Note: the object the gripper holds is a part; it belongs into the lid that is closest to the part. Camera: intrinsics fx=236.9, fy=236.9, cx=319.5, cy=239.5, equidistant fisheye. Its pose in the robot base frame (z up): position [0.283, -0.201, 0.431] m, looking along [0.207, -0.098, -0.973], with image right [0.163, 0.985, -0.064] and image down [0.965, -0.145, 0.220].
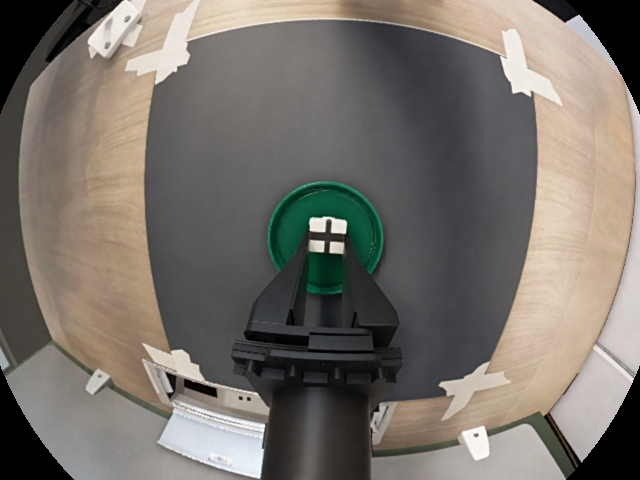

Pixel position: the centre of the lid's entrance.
[324, 241]
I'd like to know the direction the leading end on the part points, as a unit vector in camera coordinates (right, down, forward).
[0.04, -0.22, 0.97]
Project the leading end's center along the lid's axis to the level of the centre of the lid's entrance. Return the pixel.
[326, 231]
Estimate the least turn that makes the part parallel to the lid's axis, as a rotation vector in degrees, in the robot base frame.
[2, 0, 0]
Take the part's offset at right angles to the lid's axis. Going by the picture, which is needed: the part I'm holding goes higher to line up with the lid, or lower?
lower
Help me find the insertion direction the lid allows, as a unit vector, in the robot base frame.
[0.00, 0.00, -1.00]
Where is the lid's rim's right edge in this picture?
[380, 242]
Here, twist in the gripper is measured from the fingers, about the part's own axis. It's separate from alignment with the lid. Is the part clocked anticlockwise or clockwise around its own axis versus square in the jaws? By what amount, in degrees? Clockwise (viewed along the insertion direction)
Clockwise, 2°
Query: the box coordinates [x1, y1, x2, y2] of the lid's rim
[270, 184, 380, 292]
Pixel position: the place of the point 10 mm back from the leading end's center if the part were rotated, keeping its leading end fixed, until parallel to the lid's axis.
[325, 236]
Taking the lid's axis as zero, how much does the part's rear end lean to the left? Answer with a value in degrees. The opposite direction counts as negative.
-2
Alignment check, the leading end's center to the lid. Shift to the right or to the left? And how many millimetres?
Left, 1 mm
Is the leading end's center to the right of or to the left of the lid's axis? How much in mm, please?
Right, 1 mm
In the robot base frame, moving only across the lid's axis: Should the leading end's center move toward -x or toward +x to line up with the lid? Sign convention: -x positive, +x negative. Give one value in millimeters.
-8
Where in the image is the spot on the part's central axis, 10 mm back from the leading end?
[325, 236]
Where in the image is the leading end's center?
[325, 233]
